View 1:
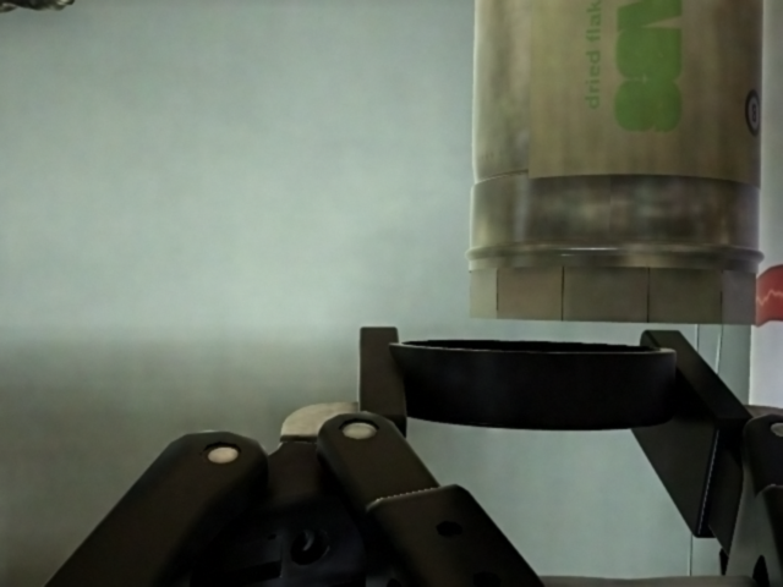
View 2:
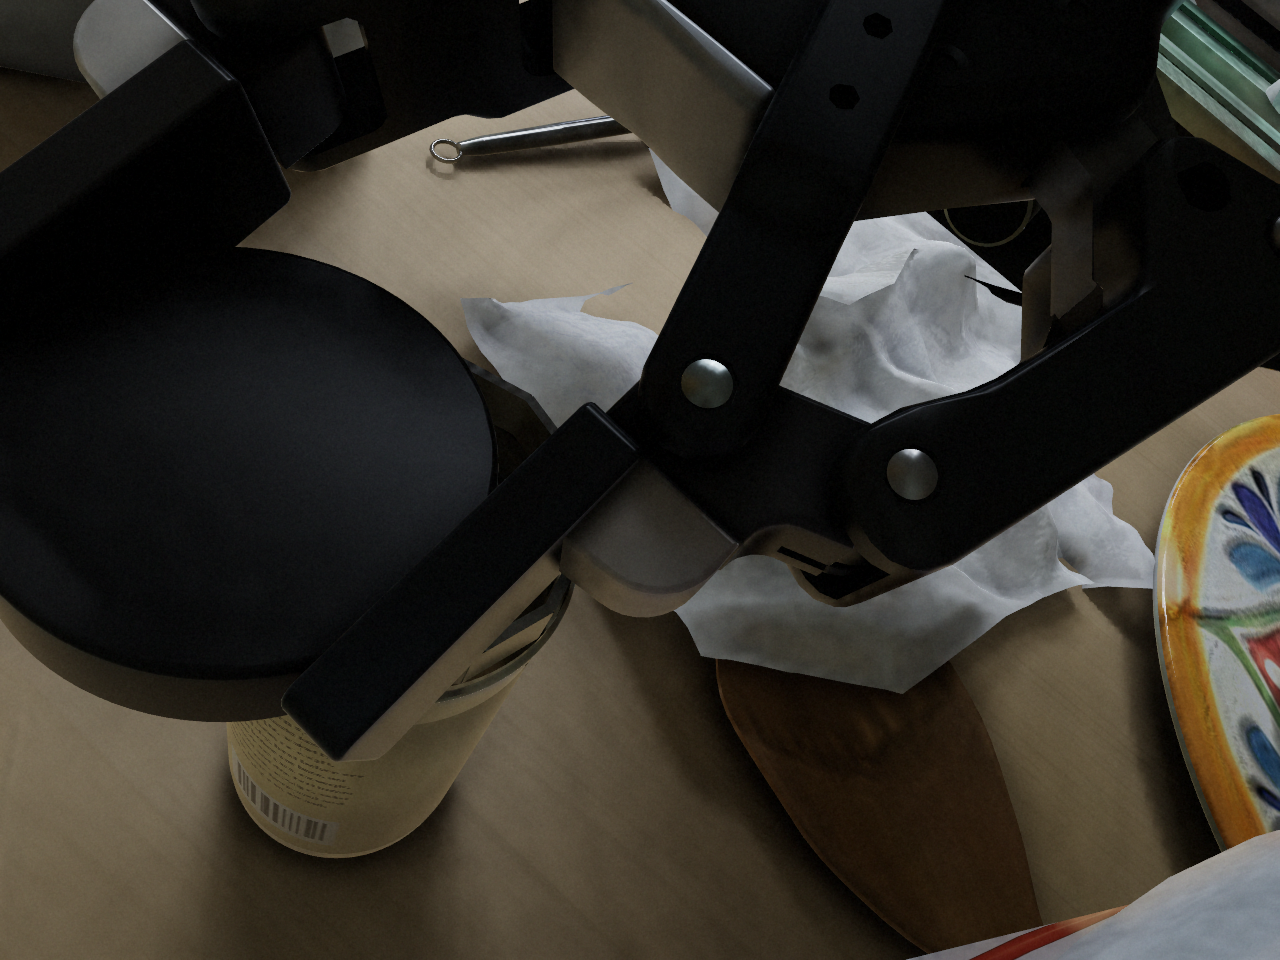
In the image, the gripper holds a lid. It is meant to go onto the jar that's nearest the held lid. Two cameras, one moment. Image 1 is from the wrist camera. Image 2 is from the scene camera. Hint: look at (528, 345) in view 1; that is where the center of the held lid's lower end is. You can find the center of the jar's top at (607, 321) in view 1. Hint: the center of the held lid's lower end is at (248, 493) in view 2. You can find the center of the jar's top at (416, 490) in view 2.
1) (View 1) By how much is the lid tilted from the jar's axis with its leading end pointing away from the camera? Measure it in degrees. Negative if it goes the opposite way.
0

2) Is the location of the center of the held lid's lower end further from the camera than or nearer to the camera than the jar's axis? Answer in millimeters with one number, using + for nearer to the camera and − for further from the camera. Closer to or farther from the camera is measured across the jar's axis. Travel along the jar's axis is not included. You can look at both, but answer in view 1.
-13.7

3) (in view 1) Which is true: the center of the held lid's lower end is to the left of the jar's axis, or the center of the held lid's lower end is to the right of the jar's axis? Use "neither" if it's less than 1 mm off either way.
Left

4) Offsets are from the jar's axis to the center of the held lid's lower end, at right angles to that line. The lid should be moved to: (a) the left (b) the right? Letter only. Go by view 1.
b
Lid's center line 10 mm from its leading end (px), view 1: (527, 401)
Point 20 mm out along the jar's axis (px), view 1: (605, 446)
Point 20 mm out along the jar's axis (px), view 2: (443, 392)
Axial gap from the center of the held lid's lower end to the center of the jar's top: 4.8 mm
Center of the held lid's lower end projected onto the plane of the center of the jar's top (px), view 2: (248, 514)
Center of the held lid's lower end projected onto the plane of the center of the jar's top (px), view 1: (529, 318)

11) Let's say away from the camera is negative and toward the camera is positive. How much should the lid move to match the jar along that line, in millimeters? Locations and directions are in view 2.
-6.0 mm

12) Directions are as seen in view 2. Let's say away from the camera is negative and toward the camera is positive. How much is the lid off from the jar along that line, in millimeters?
+6.0 mm
